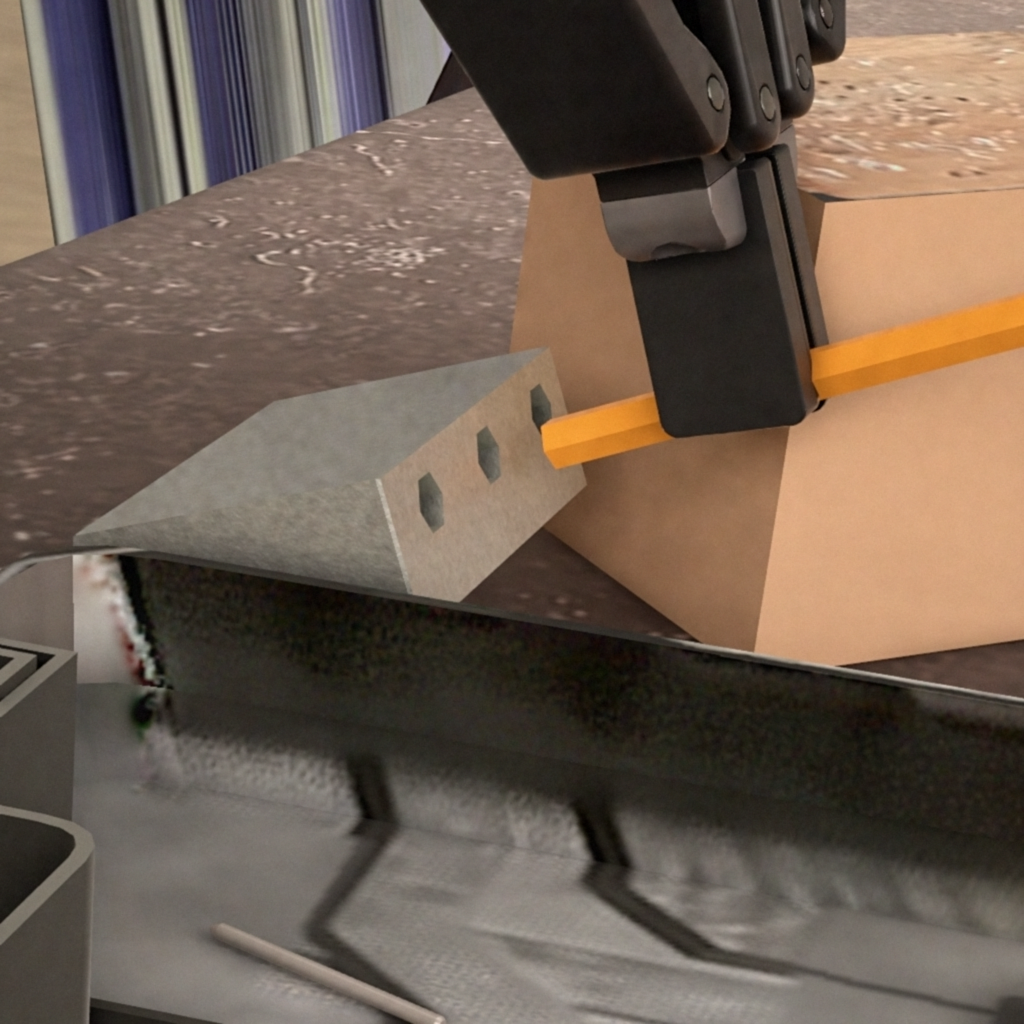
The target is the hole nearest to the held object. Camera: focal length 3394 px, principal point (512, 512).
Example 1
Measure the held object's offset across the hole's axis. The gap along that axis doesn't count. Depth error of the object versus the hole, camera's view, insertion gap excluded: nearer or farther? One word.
farther
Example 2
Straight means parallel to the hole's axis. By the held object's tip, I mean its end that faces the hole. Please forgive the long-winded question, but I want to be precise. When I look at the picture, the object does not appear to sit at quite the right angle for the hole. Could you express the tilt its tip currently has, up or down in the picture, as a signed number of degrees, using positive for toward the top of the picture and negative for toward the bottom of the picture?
-4°
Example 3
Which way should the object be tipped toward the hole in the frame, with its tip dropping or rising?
rising
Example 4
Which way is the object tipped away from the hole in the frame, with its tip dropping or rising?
dropping
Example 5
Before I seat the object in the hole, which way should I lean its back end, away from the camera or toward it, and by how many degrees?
Away from the camera, by 3 degrees.
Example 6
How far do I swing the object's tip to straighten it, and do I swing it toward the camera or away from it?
3°, toward the camera
